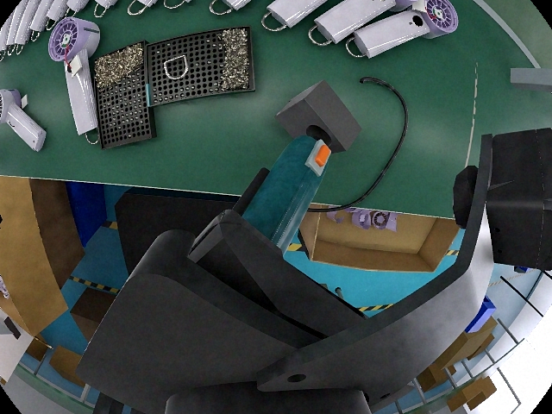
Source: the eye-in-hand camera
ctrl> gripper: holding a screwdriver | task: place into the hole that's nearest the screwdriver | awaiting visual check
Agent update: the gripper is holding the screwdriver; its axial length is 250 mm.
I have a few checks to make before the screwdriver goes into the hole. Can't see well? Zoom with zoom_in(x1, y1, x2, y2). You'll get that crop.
zoom_in(230, 60, 360, 190)
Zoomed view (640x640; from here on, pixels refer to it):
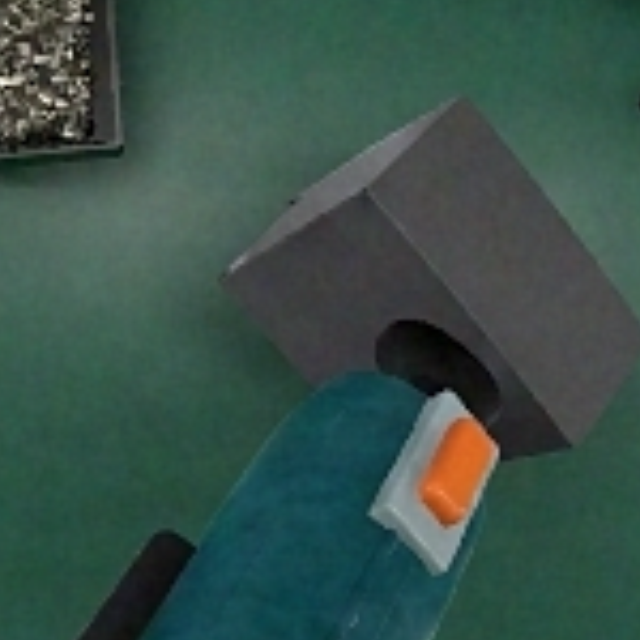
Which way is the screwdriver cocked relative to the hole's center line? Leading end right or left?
left
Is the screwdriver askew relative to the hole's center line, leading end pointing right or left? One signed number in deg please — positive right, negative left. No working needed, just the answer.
-6
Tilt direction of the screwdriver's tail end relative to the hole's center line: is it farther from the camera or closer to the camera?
closer
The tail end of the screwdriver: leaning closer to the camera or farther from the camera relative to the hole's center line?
closer
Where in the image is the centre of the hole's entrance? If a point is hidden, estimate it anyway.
[436, 377]
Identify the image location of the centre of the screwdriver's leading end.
[424, 393]
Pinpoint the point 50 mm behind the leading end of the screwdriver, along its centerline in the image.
[327, 564]
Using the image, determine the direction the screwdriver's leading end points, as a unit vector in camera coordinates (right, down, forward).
[0.42, -0.73, 0.53]
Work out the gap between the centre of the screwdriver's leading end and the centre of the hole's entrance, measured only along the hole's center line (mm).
4.9 mm
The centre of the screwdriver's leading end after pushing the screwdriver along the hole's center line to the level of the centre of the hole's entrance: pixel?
[437, 376]
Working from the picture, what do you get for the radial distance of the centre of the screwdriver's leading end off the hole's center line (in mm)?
0.5 mm
